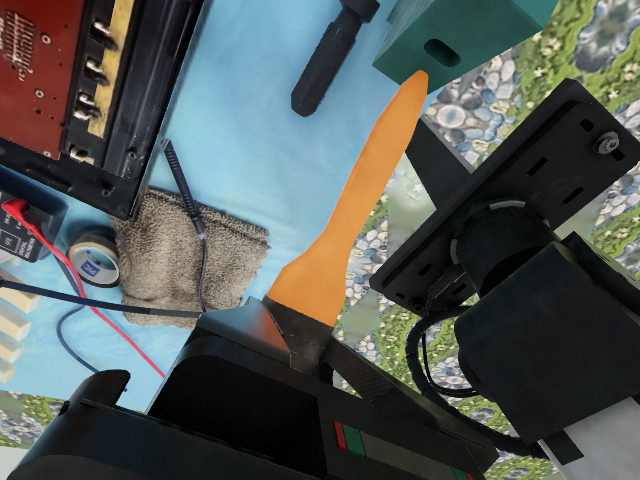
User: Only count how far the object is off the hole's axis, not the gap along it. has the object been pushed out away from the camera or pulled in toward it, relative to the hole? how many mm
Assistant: pushed out away from the camera, 7.0 mm
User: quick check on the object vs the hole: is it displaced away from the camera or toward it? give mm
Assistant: away from the camera, 7.0 mm
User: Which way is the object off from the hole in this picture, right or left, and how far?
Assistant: Left, 3.5 mm
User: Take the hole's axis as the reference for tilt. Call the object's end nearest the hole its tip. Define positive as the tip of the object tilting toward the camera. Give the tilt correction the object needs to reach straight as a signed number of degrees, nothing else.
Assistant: 2
